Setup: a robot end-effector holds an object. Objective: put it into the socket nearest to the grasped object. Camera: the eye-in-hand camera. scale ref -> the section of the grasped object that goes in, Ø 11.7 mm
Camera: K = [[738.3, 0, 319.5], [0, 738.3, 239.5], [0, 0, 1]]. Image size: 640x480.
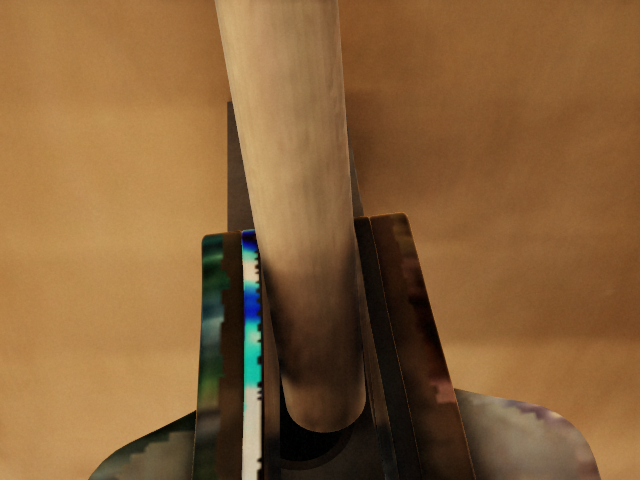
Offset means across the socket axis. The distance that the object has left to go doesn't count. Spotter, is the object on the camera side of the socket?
No
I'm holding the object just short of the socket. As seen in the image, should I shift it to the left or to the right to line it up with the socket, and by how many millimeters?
To the left, 4.0 mm
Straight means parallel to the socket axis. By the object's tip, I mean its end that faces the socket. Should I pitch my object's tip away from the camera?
Yes.
